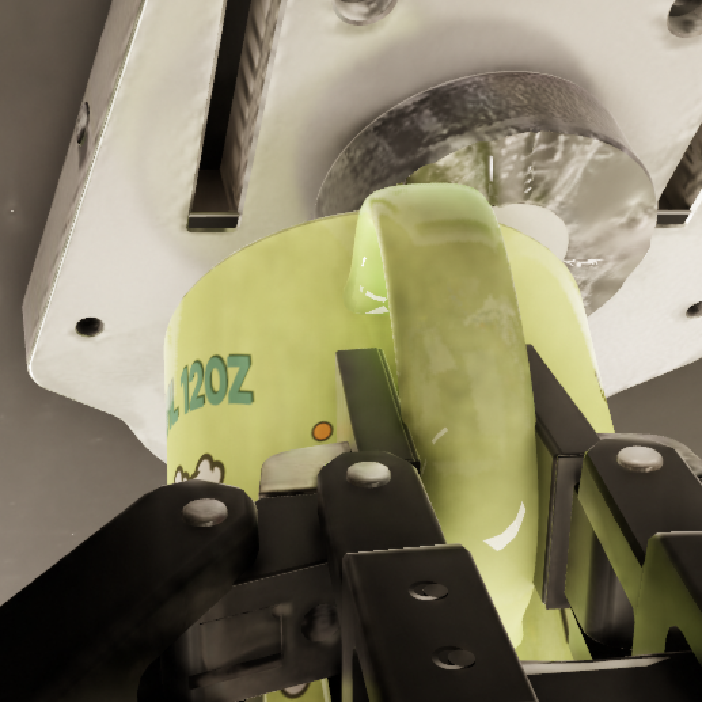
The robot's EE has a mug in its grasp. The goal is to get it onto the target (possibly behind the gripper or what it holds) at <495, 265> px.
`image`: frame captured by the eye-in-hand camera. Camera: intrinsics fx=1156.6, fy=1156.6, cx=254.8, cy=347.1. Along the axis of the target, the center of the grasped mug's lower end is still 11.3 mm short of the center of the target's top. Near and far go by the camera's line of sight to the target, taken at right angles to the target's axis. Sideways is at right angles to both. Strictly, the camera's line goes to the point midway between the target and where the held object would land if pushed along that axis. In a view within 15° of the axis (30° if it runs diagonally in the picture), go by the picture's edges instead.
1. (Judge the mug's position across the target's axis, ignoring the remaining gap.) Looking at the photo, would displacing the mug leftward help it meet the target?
No
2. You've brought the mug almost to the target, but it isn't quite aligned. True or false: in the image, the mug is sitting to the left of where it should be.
True
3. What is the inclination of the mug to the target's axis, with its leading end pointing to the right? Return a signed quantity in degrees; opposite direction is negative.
9
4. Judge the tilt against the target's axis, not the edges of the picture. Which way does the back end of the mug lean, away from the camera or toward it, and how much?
Away from the camera, 2 degrees.
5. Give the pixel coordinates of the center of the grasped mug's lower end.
(371, 342)
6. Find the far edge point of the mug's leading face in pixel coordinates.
(419, 437)
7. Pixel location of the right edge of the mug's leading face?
(579, 292)
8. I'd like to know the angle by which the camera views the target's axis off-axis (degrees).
51
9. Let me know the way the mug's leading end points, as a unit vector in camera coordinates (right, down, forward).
[-0.05, -0.82, 0.57]
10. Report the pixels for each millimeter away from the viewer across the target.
3.0
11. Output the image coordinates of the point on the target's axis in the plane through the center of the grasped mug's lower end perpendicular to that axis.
(512, 304)
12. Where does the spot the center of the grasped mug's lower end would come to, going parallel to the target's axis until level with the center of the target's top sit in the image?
(357, 303)
